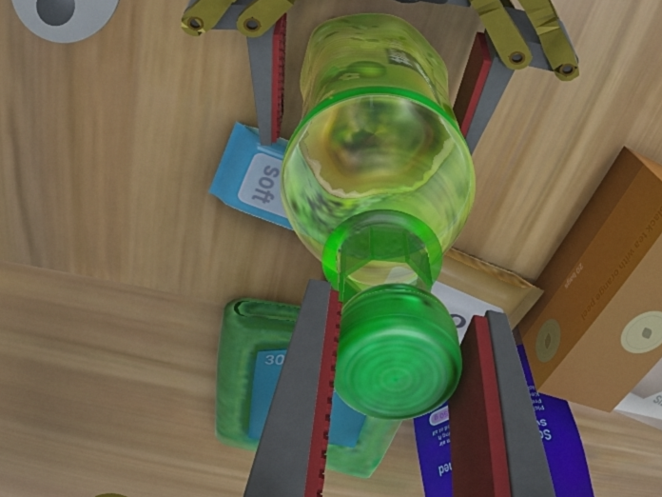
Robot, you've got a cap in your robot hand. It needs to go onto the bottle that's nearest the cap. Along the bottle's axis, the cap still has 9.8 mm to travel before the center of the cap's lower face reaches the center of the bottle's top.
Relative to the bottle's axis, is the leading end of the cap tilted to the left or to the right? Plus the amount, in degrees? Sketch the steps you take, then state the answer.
Leading end at [394, 331]
10 mm back along its center line: [395, 358]
If it were straight, that would be at [395, 360]
The difference has a component of 0.7 px to the left
At about 4.4 px/mm, that's 0.7 / 4.4 = 0.2 mm
Its back end leans asin(0.2 / 10) = 1° that way, so its leading end points to the right
Answer: Right, 1°
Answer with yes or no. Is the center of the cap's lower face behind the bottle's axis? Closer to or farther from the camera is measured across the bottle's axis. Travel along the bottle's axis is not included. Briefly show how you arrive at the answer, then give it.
Leading end at [394, 331], bottle at [384, 294]
Gap along the axis ≈ 9.8 mm
Pushed straight on, it lands at [392, 305]
Its miss has a component of 11.4 px away from the viewer
Scale that way ≈ 3.1 px/mm
Offset = 11.4 / 3.1 = 3.7 mm
Answer: Yes
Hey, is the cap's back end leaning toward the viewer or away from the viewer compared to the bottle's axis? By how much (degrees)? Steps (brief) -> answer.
Leading end at [394, 331]
10 mm back along its center line: [395, 358]
If it were straight, that would be at [395, 360]
The difference has a component of 2.4 px toward the viewer
At about 3.12 px/mm, that's 2.4 / 3.12 = 0.8 mm
Its back end leans asin(0.8 / 10) = 5° that way, so its leading end points away from the viewer
Answer: Toward, 5°
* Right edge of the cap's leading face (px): [452, 328]
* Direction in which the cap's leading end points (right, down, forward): [0.05, -0.67, 0.74]
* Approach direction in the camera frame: [0.03, -0.72, 0.69]
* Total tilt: 5°
